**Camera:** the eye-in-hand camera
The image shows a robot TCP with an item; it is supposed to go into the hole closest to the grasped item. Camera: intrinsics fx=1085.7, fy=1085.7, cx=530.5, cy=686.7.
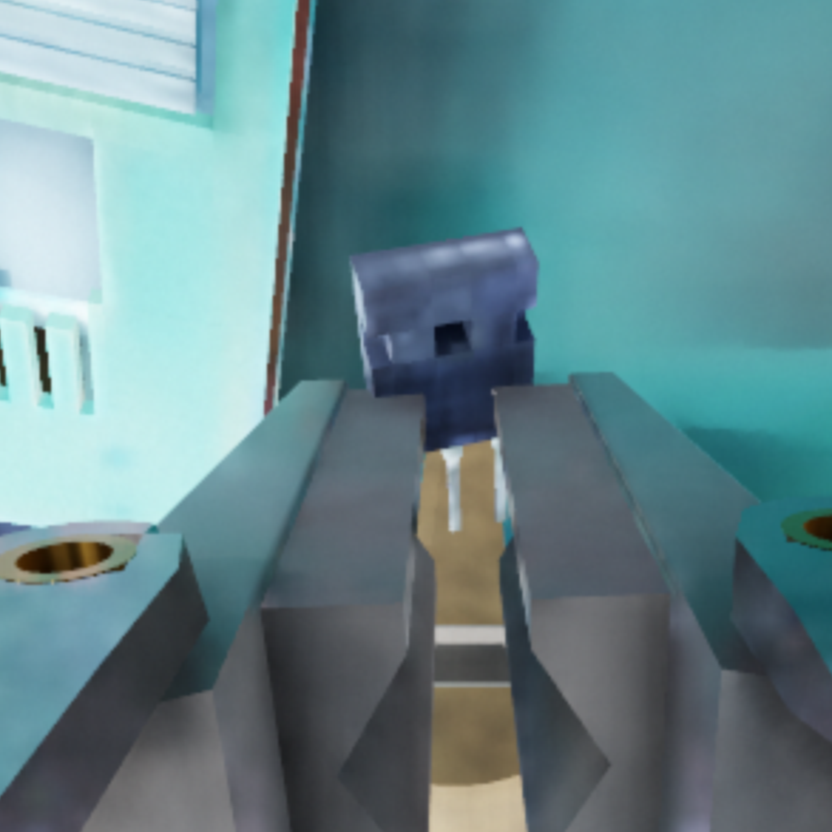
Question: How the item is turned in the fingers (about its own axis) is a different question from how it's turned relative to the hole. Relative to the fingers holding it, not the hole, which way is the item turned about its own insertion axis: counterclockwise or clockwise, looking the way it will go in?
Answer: Counterclockwise
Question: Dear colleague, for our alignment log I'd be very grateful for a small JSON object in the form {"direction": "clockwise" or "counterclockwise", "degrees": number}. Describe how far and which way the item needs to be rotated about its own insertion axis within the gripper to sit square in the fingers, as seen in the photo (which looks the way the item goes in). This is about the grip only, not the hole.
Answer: {"direction": "clockwise", "degrees": 13}
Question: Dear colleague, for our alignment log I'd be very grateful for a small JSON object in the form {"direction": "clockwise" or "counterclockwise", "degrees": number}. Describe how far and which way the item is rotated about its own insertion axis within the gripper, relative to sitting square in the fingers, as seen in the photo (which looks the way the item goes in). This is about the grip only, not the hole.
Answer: {"direction": "counterclockwise", "degrees": 13}
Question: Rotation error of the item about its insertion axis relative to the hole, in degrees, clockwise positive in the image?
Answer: -16
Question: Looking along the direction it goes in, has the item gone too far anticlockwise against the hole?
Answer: Yes
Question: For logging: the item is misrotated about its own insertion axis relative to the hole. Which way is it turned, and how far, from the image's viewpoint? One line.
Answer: counterclockwise 16 degrees
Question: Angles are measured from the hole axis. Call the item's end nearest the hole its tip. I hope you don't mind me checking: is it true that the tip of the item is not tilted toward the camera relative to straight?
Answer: Yes
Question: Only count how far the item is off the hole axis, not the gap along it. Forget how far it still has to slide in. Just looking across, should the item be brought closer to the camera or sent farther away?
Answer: closer
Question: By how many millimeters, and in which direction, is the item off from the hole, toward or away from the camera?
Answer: 1 mm away from the camera
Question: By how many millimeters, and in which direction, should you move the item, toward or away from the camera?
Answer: 1 mm toward the camera
